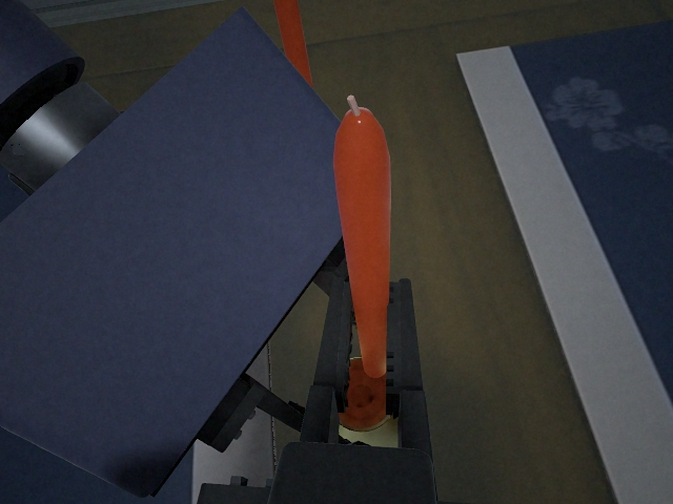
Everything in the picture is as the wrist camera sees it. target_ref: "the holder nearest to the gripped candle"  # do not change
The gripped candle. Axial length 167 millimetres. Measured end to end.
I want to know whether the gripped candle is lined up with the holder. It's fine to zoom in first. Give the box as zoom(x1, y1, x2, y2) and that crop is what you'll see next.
zoom(280, 280, 460, 460)
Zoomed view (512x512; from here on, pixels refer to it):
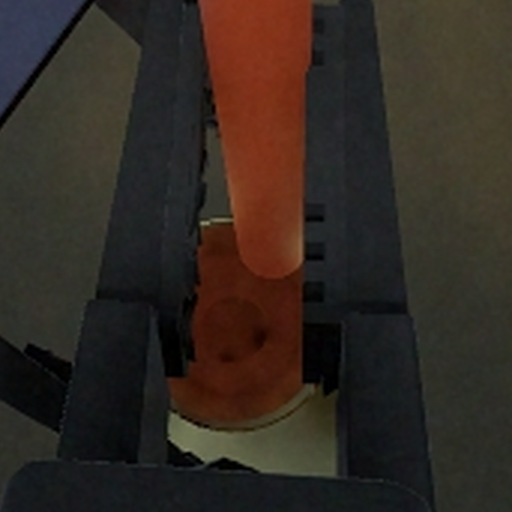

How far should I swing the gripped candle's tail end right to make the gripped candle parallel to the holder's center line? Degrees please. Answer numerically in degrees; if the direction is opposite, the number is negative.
0

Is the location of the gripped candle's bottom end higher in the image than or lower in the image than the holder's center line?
higher

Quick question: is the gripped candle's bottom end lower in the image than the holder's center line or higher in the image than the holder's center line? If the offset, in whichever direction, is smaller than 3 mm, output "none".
higher

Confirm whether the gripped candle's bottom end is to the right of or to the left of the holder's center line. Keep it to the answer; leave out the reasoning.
right
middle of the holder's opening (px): (231, 319)
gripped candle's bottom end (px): (272, 245)
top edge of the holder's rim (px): (228, 227)
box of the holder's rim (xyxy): [140, 228, 323, 416]
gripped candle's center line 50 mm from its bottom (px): (266, 157)
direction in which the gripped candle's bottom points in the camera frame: [0.09, 0.47, 0.88]

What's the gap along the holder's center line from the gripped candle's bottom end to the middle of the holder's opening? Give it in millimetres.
Can't tell exactly from nearly end-on: roughly 0 to 21 mm. A look from the side would settle it.
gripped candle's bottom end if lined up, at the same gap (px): (230, 316)
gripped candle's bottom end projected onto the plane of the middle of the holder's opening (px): (272, 248)
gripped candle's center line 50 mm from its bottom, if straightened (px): (267, 161)
